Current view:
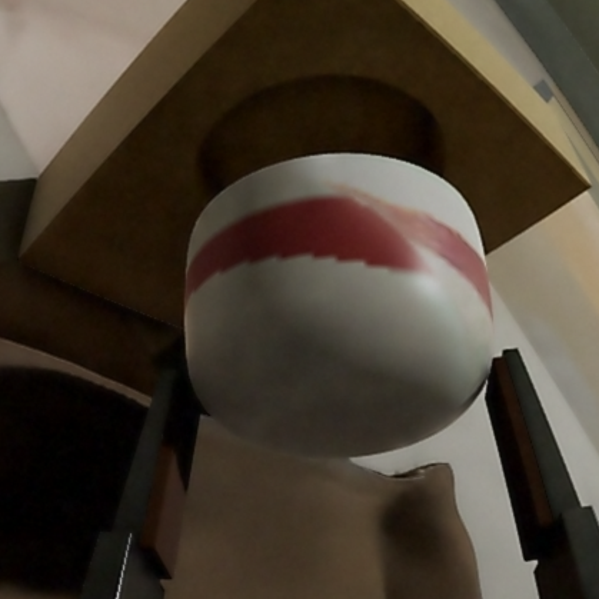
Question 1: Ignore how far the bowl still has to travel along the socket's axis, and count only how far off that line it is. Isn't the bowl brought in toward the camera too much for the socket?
Yes
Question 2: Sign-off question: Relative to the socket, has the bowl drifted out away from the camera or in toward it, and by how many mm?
In toward the camera, 3.2 mm
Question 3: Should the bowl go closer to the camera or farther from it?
Farther
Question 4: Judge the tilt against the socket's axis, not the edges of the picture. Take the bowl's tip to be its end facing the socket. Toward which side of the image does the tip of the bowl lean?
Right
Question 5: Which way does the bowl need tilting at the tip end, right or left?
Left
